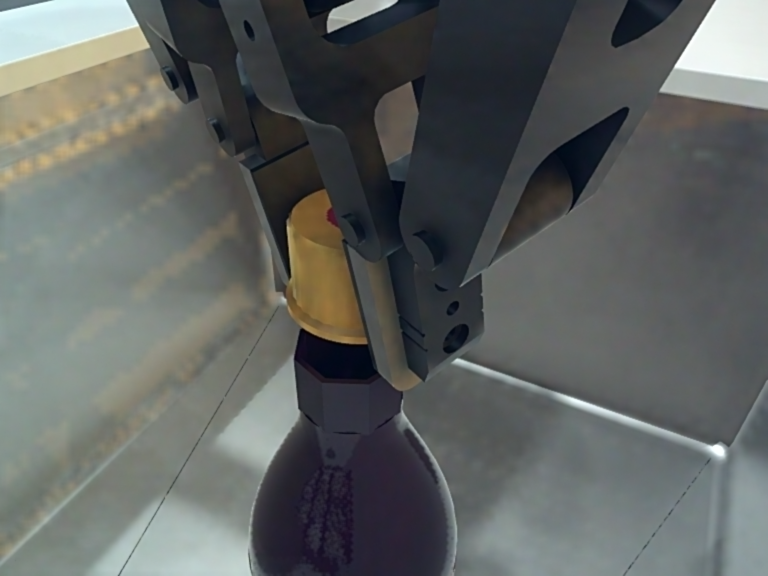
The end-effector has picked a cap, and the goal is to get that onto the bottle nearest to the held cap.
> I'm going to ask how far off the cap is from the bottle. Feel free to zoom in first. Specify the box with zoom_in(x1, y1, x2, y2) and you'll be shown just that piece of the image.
zoom_in(200, 180, 450, 430)
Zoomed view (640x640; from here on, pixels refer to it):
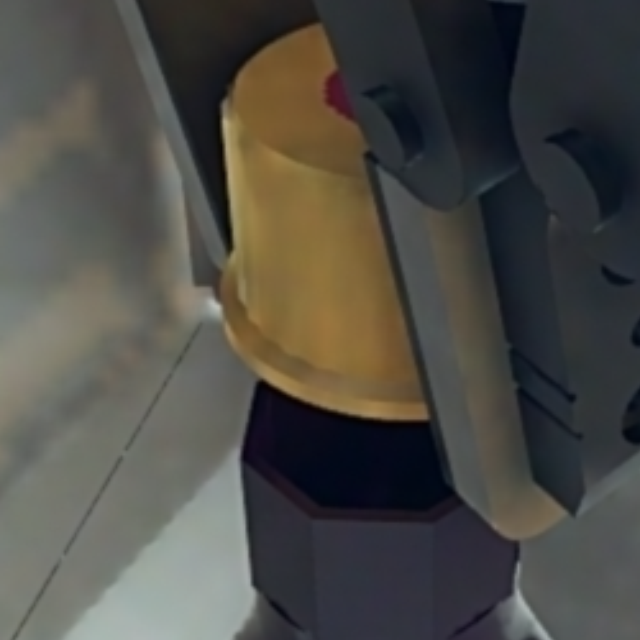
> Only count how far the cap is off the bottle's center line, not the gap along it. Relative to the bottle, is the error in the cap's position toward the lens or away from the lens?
Away from the lens
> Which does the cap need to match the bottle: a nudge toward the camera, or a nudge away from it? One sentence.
It needs a nudge toward the camera.
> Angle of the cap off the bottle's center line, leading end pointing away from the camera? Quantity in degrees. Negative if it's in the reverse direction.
-2
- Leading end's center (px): [415, 295]
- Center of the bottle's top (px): [382, 423]
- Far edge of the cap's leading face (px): [412, 192]
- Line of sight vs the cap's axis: 54 deg
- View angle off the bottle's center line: 48 deg
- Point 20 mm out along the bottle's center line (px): [379, 240]
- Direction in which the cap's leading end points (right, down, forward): [-0.01, 0.82, 0.57]
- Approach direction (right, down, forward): [-0.02, 0.80, 0.60]
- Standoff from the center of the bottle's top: 12.7 mm
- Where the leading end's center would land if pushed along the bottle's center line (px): [416, 407]
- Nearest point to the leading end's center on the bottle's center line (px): [380, 310]
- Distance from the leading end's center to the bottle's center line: 3.7 mm
